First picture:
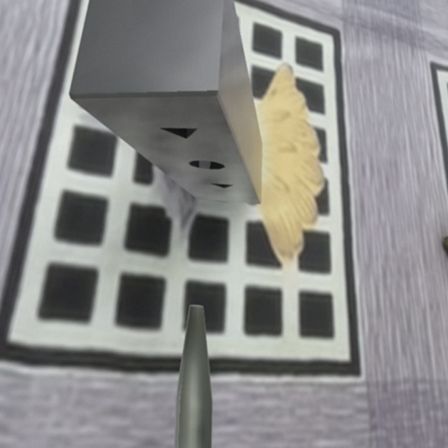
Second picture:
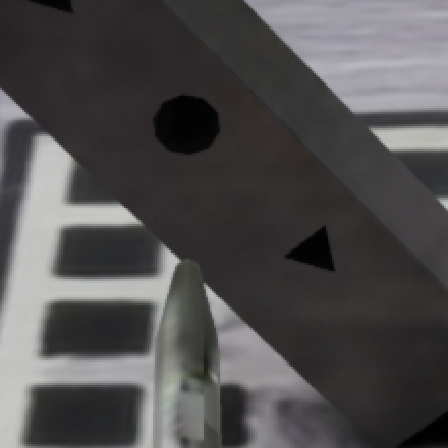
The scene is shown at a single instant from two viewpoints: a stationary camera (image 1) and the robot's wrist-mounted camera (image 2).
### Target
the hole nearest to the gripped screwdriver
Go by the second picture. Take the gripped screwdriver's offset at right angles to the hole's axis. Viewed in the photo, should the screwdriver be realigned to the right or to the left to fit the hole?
Left
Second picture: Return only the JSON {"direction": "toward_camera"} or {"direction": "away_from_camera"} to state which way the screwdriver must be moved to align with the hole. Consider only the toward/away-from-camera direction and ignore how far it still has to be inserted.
{"direction": "toward_camera"}
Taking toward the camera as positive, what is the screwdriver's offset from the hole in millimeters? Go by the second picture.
-2.5 mm
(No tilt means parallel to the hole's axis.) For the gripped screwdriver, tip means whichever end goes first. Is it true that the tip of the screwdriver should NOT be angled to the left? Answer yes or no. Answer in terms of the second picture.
yes
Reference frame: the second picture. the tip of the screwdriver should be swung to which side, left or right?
right
